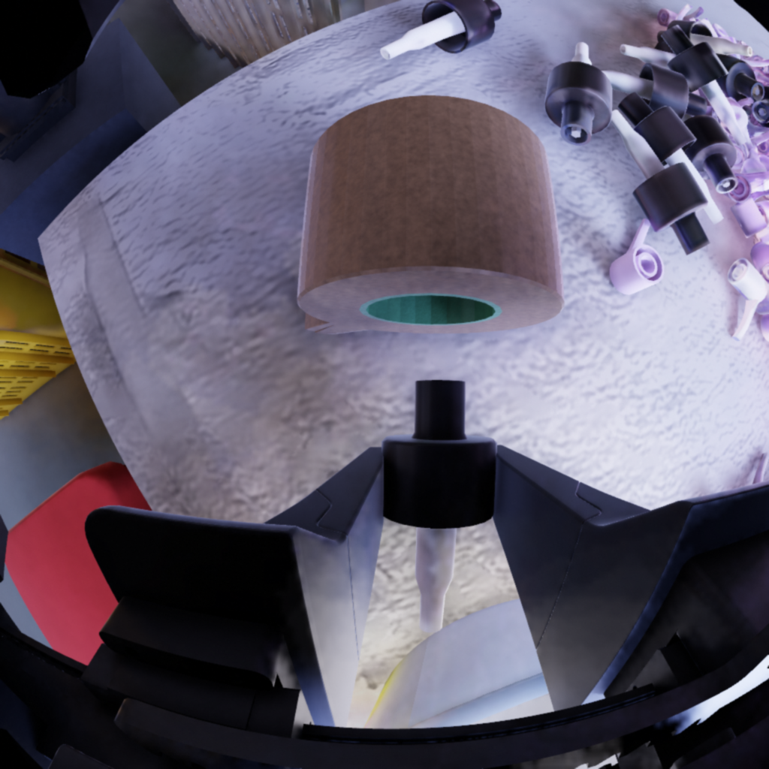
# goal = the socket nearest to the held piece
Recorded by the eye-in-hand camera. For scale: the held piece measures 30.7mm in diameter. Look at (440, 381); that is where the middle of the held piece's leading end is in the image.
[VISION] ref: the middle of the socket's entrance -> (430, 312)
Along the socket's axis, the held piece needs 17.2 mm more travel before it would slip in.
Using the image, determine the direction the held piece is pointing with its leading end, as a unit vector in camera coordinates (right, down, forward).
[0.02, -1.00, 0.05]

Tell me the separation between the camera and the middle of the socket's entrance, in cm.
9.9 cm

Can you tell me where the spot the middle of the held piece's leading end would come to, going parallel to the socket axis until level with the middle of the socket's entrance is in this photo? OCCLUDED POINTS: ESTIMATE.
(441, 318)

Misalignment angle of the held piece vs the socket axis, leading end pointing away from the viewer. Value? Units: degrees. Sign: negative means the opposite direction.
1

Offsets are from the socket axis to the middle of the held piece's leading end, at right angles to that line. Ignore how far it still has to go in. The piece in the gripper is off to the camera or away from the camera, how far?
Away from the camera, 7.2 mm.

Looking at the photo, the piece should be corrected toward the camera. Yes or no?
Yes

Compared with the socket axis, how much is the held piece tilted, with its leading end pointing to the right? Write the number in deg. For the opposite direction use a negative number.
-1

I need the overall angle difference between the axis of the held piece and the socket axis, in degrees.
1
